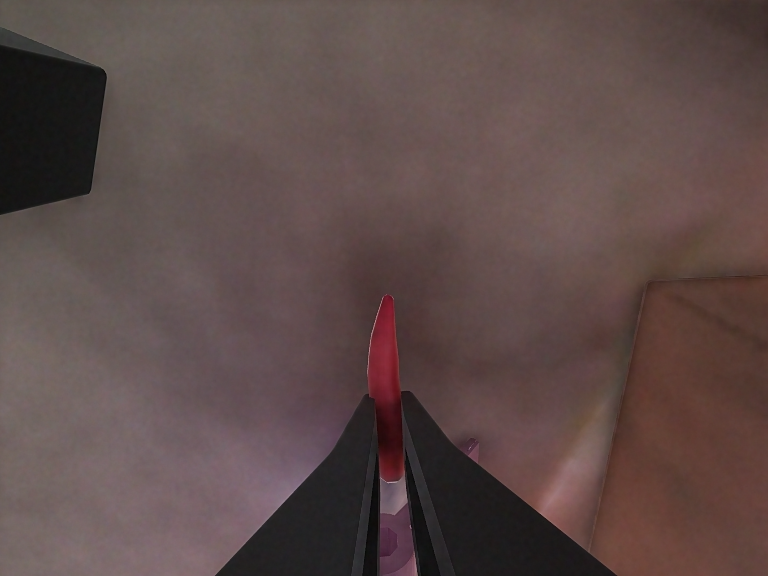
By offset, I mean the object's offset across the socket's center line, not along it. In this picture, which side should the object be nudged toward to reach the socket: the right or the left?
It should be nudged toward the left.
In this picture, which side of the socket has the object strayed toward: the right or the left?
It has strayed toward the right.
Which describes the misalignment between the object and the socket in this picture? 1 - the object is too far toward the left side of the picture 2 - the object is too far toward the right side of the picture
2
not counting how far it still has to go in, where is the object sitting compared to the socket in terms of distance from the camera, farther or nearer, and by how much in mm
nearer, 3.1 mm
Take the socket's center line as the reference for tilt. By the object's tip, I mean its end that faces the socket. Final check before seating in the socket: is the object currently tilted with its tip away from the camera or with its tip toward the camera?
It is tilted with its tip 2° away from the camera.
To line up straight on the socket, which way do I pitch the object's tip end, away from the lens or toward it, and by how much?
Toward the lens, 2°
